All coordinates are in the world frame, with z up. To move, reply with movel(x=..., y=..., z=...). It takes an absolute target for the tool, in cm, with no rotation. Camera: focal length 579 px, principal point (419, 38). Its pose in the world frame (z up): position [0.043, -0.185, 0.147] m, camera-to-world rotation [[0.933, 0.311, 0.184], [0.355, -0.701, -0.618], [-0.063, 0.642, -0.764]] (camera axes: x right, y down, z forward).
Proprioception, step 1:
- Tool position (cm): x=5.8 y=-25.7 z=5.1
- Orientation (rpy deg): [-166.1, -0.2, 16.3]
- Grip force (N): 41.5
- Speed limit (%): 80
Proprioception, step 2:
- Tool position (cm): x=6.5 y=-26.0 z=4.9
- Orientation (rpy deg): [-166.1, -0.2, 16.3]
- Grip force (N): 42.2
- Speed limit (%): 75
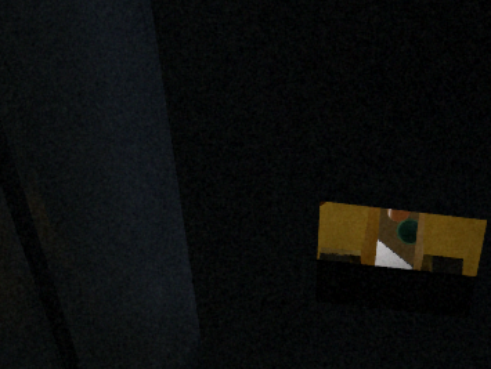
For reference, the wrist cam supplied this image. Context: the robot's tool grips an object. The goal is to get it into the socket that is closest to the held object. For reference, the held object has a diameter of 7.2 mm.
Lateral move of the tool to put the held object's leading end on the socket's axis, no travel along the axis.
movel(x=7.0, y=-25.9, z=4.6)

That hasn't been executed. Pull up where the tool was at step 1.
x=5.8 y=-25.7 z=5.1
